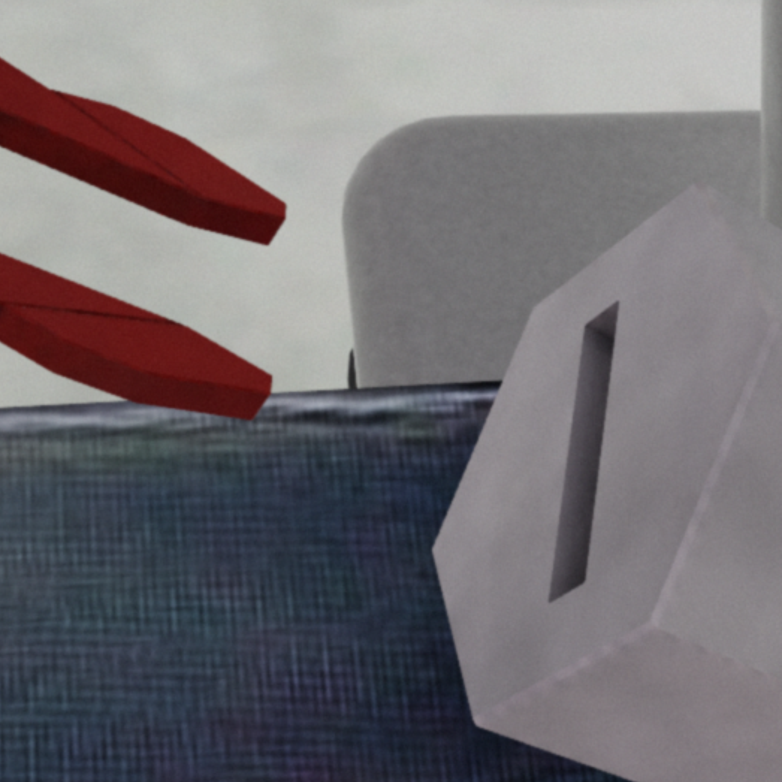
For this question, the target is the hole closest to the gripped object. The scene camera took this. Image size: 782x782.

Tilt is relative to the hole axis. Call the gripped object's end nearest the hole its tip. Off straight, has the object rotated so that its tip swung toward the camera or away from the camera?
Toward the camera

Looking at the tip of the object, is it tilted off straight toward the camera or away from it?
Toward

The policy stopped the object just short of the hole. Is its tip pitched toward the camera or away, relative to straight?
Its tip is pitched toward the camera.

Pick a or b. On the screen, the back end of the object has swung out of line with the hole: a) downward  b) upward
a

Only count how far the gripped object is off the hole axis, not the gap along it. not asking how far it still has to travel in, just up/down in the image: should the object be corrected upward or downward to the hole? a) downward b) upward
b
